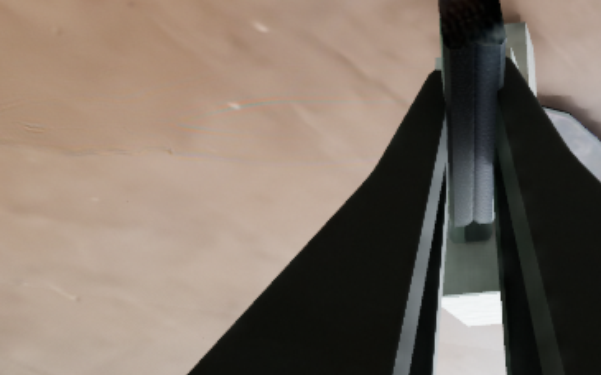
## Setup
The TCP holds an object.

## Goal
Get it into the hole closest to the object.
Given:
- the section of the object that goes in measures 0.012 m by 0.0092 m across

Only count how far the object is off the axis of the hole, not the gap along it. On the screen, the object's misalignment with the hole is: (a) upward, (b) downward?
(b) downward
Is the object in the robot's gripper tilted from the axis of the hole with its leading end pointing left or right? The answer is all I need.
left
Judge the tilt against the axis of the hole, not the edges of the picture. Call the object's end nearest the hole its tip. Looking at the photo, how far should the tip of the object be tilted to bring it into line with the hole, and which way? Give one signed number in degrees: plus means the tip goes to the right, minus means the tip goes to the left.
12°
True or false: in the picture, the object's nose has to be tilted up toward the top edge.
True
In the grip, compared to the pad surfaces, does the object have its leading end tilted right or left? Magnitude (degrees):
0°
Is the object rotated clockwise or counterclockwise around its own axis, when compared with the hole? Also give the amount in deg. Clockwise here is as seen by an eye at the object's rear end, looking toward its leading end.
counterclockwise, 5°
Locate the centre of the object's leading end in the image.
(470, 194)
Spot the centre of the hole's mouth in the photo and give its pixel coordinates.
(470, 210)
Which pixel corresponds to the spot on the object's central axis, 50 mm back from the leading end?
(471, 48)
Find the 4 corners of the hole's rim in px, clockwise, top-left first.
(448, 183), (489, 178), (492, 240), (449, 244)
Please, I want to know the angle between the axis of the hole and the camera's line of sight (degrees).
19°
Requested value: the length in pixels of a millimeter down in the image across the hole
4.8
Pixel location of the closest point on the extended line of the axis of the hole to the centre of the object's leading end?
(450, 182)
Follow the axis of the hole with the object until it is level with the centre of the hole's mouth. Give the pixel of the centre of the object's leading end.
(488, 221)
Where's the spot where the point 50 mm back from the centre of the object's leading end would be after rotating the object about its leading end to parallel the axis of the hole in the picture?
(402, 91)
